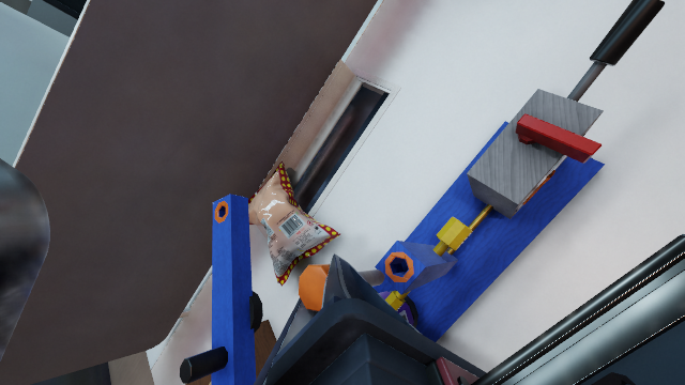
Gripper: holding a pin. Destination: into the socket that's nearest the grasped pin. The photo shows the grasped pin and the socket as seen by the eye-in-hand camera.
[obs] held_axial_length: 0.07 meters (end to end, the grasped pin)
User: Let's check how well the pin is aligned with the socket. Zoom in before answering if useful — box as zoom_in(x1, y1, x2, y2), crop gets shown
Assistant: zoom_in(330, 220, 440, 330)
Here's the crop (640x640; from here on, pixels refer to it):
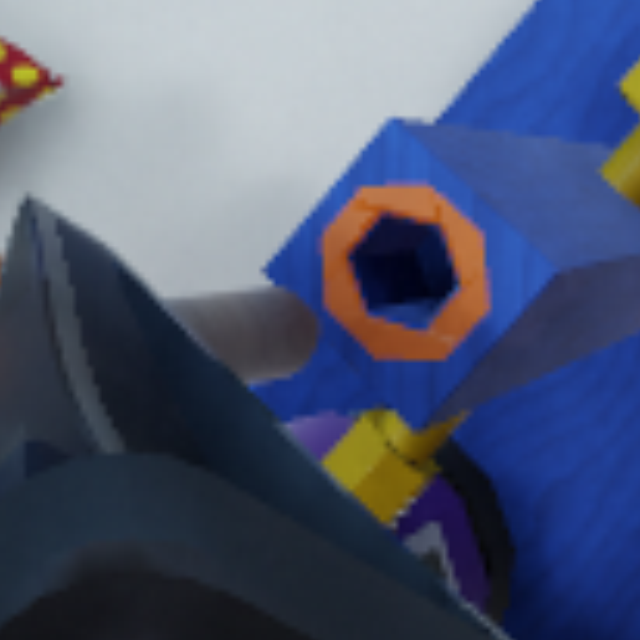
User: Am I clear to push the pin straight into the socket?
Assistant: Not yet. Tilt the pin's back end 4.0° toward the viewer, pivoting on its leading end. Shift the pin 4 mm toward the top of the picture and 13 mm toward the viewer. Then guide it straight in.
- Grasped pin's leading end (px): (295, 328)
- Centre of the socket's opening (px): (402, 270)
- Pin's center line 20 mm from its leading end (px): (212, 341)
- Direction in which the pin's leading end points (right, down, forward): [0.57, 0.20, 0.79]
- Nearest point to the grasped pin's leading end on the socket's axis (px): (385, 273)
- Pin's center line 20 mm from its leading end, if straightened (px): (224, 343)
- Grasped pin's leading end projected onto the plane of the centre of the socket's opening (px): (314, 324)
